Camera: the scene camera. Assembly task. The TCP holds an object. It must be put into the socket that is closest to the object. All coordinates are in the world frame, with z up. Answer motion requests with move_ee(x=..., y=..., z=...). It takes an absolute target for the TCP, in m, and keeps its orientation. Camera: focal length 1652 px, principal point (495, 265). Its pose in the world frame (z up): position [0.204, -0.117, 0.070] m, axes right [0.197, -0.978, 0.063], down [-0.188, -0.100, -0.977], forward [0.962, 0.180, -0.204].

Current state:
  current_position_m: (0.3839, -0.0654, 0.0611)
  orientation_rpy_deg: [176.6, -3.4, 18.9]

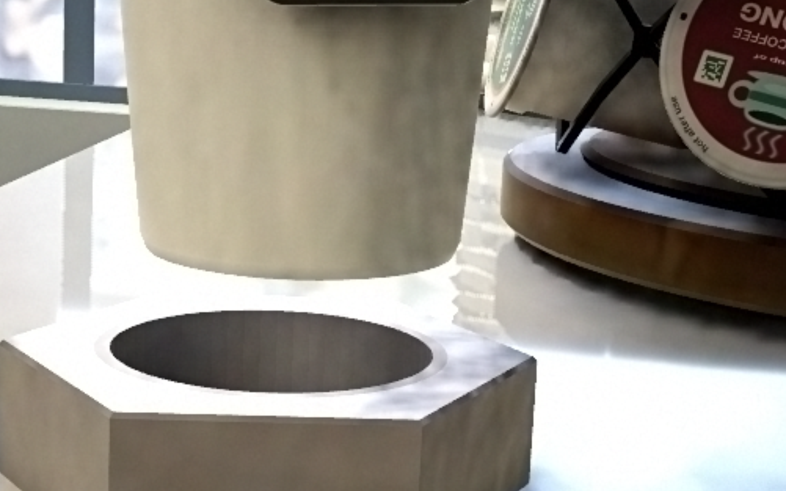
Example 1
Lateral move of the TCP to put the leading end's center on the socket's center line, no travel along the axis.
move_ee(x=0.3937, y=-0.0592, z=0.0611)

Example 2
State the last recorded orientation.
[176.6, -3.4, 18.9]
